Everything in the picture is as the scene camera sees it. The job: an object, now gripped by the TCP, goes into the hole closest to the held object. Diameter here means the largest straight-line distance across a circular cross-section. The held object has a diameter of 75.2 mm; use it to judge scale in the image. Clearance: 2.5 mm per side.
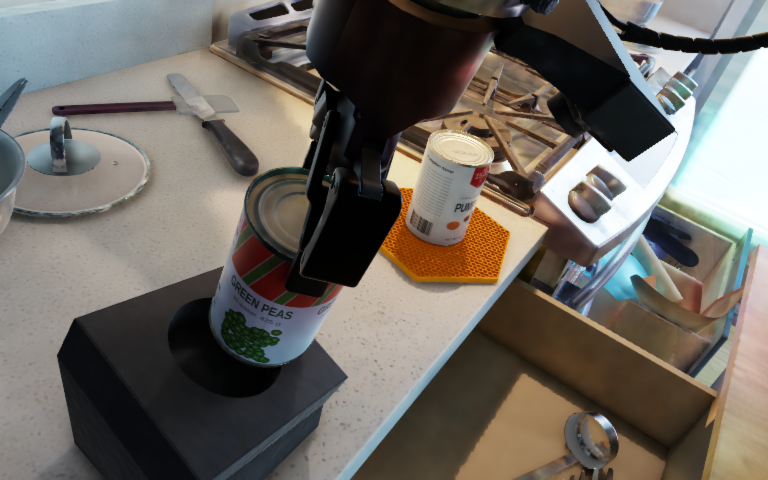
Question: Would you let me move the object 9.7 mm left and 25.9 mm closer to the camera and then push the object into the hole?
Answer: No. Swing the object's tail end 7 degrees right and 13 degrees farther from the camera, pivoting on its leading end. Then make that move, and push it straight in.

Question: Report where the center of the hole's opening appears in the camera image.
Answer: (227, 344)

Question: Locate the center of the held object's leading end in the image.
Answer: (263, 319)

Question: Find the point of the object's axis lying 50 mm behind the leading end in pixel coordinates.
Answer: (282, 277)

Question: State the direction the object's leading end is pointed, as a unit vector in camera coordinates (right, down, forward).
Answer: [-0.38, 0.63, 0.68]

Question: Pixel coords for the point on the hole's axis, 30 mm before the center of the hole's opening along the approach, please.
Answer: (247, 317)

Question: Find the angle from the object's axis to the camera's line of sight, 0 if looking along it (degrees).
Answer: 35 degrees

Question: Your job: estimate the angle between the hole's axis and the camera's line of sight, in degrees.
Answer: 43 degrees

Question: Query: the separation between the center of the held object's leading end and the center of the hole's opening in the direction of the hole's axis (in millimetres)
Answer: 12.9 mm

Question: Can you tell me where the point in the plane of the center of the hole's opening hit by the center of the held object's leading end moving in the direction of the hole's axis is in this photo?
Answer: (255, 330)

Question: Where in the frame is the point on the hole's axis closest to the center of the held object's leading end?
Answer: (235, 333)

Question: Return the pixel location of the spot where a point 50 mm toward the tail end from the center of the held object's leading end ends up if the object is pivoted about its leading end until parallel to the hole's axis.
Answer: (297, 272)
